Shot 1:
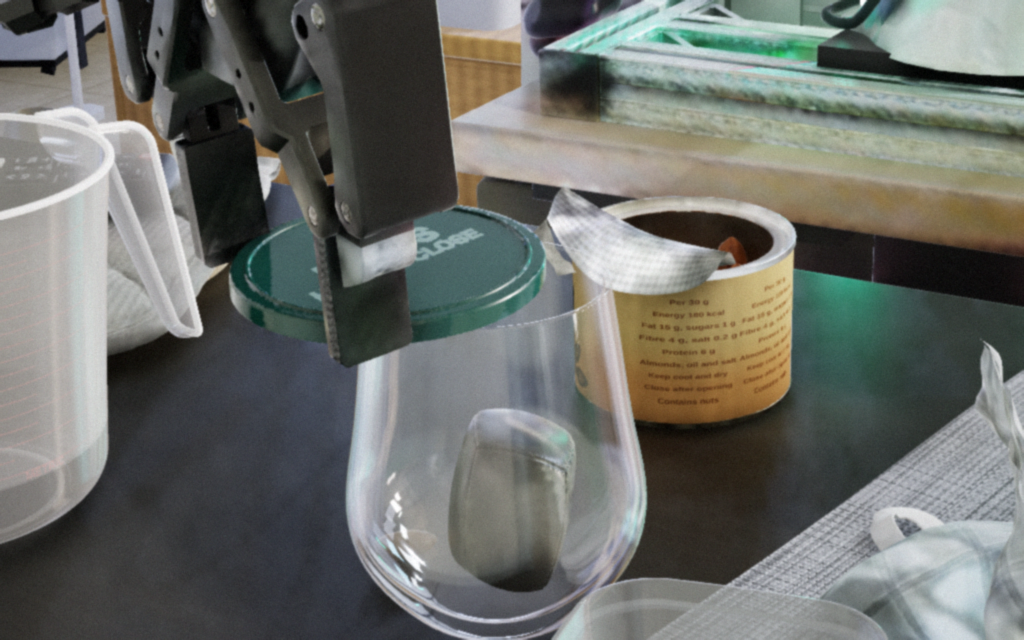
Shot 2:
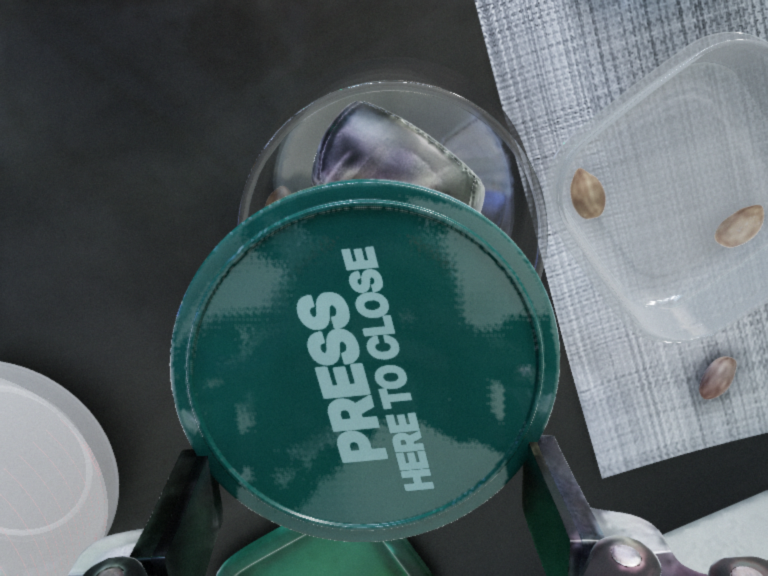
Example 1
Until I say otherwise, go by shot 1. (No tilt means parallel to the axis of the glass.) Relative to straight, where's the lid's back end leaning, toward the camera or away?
It's leaning toward the camera.
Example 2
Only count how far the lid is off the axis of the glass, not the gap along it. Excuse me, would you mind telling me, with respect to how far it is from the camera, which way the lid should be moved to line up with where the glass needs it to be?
Farther from the camera
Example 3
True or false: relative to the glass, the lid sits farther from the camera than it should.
False
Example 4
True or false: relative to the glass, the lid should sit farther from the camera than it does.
True
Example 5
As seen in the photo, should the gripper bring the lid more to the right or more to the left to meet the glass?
It should bring it more to the right.
